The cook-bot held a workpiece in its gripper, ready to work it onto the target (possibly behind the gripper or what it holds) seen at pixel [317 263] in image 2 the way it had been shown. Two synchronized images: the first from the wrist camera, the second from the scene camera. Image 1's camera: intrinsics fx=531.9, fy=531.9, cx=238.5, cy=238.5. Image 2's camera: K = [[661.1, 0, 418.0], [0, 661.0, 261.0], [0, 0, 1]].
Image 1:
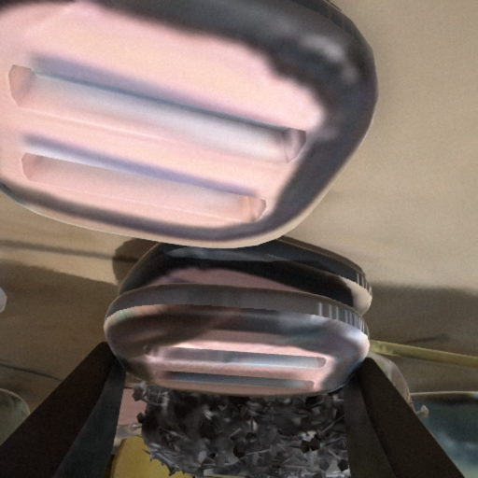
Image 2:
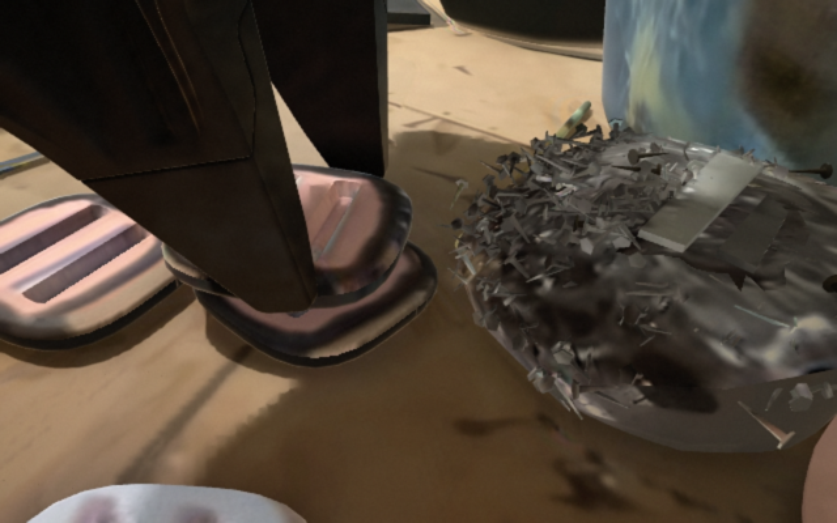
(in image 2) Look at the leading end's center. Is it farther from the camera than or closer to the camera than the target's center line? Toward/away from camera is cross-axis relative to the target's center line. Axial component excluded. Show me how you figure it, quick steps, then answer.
Image 2: leading end at [295, 240], target at [317, 263]
Image 1: leading end at [236, 333], target at [238, 316]
Let g be the gap along the axis, d the offset away from image 2's camera, and s the offset to the right in image 2
s ≈ -4.2 mm
In image 2 it looks 4.9 mm out along the axis: 0.81 g + 0.59 d + 0.01 s = 4.9
In image 1 it looks 0.0 mm across the axis (right is positive): 0.93 d + 0.37 s = 0.0
Solving: g = 4.9 mm, d = 1.7 mm
Answer: Farther
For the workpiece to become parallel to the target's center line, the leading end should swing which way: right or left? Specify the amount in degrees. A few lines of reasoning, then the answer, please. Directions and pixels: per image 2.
Leading end at [295, 240]
10 mm back along its center line: [292, 198]
If it were straight, that would be at [293, 198]
The difference has a component of 1.5 px left
At about 5.14 px/mm, that's 1.5 / 5.14 = 0.3 mm
Its rear end leans asin(0.3 / 10) = 2° that way, so its leading end points right
Answer: 2° left
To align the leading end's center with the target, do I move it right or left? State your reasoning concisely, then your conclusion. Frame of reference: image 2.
Leading end at [295, 240], target at [317, 263]
Gap along the axis ≈ 4.9 mm
Pushed straight on, it lands at [296, 259]
Its miss has a component of 20.1 px left
Scale that way ≈ 4.82 px/mm
Offset = 20.1 / 4.82 = 4.2 mm
Answer: Right
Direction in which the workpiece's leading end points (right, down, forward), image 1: [0.07, -0.86, 0.50]
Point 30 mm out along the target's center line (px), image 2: [313, 131]
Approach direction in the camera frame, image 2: [-0.07, 0.81, 0.59]
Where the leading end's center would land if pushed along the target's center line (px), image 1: [238, 308]
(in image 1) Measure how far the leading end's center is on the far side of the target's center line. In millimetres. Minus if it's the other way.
-4.5
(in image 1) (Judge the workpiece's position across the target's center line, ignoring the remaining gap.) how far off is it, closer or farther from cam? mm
closer, 4.5 mm
